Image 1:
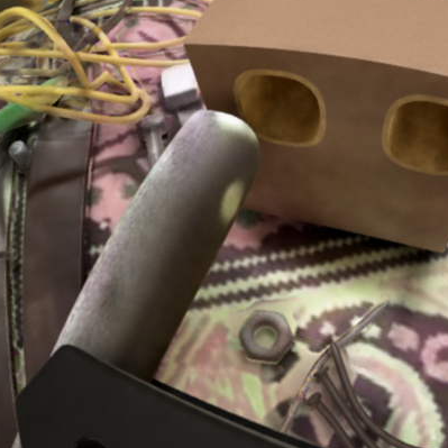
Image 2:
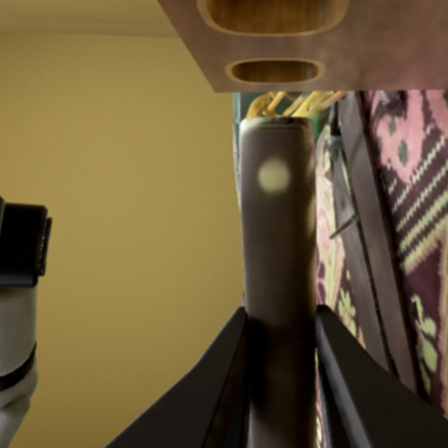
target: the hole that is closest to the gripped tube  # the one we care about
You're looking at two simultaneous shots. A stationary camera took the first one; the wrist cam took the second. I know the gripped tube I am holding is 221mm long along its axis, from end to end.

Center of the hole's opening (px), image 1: [280, 111]
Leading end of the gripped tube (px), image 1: [229, 138]
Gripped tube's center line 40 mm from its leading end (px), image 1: [130, 313]
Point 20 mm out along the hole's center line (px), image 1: [249, 186]
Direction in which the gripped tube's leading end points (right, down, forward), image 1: [0.40, -0.87, 0.31]
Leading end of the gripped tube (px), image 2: [276, 118]
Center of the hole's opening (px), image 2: [275, 72]
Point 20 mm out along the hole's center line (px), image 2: [276, 157]
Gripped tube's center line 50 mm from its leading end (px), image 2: [280, 309]
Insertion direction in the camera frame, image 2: [-0.01, -1.00, 0.04]
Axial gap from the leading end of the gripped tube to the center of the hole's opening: 9.3 mm
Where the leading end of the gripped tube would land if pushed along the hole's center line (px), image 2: [276, 82]
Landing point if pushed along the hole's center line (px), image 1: [244, 106]

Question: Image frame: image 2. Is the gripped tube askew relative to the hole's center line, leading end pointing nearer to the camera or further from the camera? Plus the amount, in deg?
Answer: Nearer, 7°

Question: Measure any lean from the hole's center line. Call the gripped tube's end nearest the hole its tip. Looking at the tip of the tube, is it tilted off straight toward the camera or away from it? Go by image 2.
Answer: Toward

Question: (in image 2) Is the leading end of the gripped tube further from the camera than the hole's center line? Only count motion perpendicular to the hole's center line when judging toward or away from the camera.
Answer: Yes

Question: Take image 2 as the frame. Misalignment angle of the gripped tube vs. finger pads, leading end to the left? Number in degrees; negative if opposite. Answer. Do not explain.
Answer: 0

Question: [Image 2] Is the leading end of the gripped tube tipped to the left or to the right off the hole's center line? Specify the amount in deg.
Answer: Left, 1°

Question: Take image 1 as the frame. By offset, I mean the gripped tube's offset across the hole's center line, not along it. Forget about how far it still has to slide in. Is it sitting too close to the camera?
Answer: No
